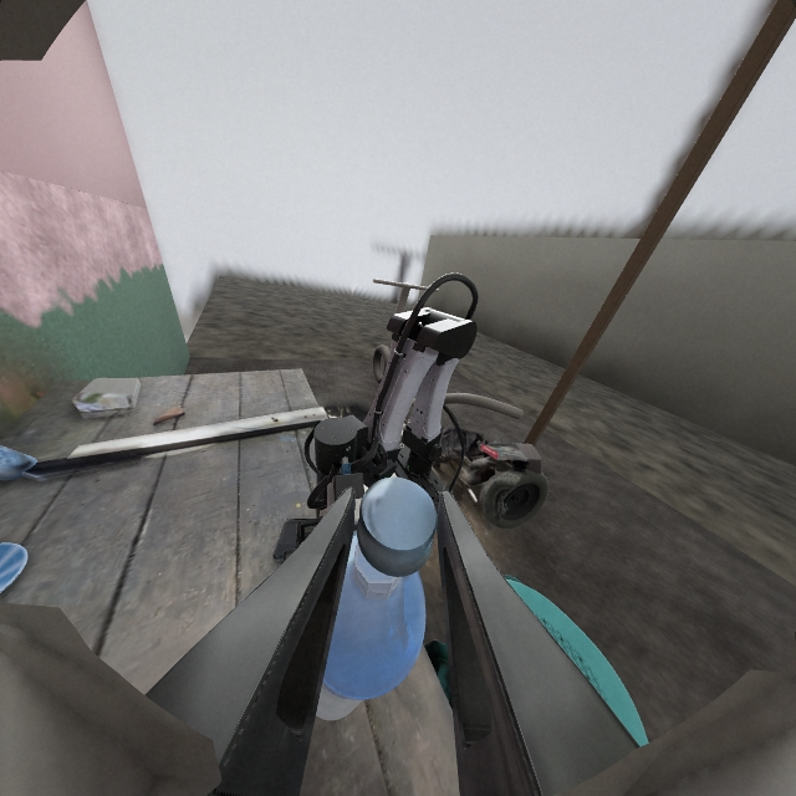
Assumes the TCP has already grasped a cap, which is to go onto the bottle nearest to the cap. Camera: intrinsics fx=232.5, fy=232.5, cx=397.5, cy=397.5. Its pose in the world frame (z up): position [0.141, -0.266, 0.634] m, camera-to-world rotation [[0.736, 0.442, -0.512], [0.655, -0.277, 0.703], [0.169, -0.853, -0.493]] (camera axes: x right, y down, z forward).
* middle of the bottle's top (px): (381, 553)
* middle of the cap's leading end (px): (395, 531)
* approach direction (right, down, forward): [-0.17, 0.85, 0.49]
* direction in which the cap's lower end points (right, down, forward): [-0.15, 0.79, 0.60]
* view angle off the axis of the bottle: 27°
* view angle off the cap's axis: 24°
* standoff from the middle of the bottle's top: 29.7 mm
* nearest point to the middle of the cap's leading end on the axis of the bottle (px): (389, 519)
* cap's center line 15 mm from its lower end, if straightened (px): (401, 511)
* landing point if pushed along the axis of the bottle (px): (385, 565)
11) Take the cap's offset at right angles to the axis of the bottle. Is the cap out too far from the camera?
No
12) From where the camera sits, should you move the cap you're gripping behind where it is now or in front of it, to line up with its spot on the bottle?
Behind
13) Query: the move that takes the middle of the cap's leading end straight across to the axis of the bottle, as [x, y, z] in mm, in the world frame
[-5.4, 2.2, 0.0]
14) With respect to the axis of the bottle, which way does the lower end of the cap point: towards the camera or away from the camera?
away
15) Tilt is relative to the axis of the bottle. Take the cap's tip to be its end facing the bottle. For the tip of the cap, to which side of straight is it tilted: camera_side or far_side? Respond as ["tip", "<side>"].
["tip", "far_side"]
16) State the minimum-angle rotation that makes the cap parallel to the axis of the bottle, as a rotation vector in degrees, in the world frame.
[-6, -4, 0]
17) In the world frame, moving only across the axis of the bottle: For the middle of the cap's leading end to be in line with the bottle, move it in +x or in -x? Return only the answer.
-x
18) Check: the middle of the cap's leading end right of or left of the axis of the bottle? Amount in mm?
3.7 mm right
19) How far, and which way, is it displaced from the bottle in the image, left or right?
3.7 mm right
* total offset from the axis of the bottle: 5.8 mm
